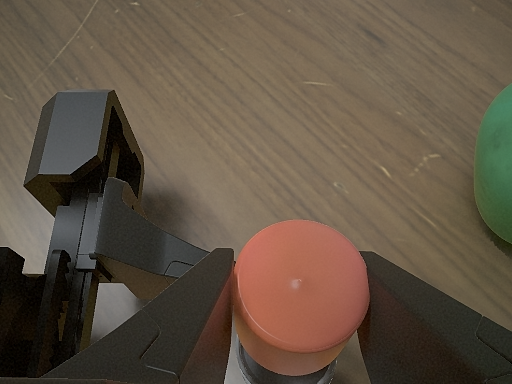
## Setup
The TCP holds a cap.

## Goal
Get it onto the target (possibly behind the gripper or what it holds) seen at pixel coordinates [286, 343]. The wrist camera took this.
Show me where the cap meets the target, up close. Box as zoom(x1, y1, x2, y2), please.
zoom(190, 174, 400, 384)
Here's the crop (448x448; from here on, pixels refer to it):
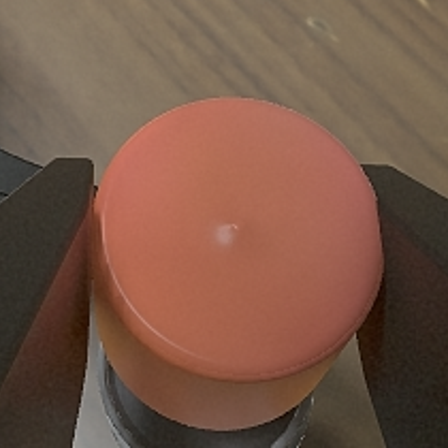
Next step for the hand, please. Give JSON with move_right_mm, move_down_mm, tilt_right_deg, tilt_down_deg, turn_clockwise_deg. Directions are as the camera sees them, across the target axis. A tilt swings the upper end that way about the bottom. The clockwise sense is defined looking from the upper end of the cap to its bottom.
{"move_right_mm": -1.6, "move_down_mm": 5.9, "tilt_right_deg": -5, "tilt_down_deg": 4, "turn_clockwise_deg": 0}
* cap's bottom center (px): (217, 300)
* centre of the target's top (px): (205, 361)
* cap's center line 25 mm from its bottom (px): (239, 225)
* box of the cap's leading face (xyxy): [94, 184, 340, 430]
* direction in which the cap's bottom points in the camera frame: [-0.01, 0.49, 0.87]
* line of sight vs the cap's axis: 16°
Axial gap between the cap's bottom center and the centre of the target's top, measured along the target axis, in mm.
Unclear from nearly end-on: about 0 to 11 mm. A look from the side would settle it.
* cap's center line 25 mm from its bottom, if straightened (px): (216, 243)
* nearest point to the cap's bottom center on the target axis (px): (204, 355)
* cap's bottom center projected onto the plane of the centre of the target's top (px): (217, 308)
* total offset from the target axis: 6 mm
